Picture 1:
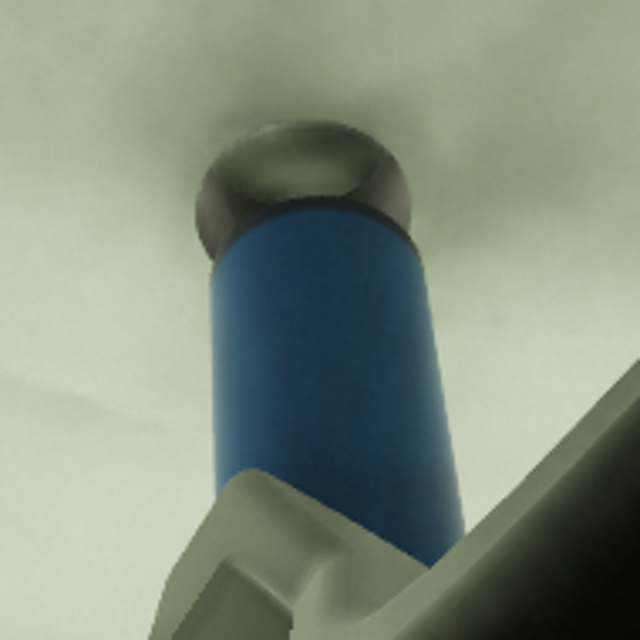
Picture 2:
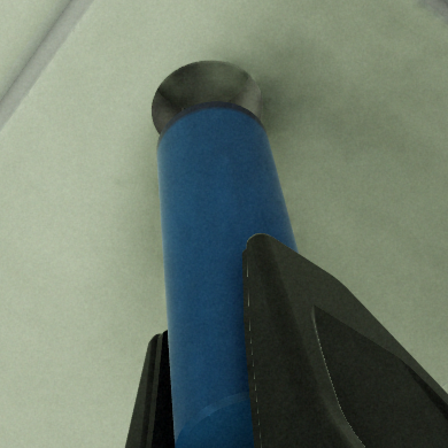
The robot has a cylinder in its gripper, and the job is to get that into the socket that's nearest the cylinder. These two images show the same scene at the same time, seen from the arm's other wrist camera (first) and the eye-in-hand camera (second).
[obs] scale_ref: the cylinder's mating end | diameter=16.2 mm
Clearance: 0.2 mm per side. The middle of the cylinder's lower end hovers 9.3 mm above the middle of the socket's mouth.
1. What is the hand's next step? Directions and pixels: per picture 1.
Shift the cylinder 1 mm left. Then guide it straight in.
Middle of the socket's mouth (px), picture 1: (303, 213)
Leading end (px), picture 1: (316, 282)
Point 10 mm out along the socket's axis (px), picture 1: (310, 288)
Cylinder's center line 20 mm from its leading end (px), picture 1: (331, 454)
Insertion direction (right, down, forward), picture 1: [-0.02, -0.58, 0.81]
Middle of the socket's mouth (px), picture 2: (207, 110)
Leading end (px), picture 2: (212, 147)
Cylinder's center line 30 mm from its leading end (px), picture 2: (238, 297)
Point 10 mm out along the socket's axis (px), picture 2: (213, 147)
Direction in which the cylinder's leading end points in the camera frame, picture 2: [-0.10, -0.58, 0.81]
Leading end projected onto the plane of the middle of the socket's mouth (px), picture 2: (206, 113)
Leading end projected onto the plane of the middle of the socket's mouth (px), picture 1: (310, 213)
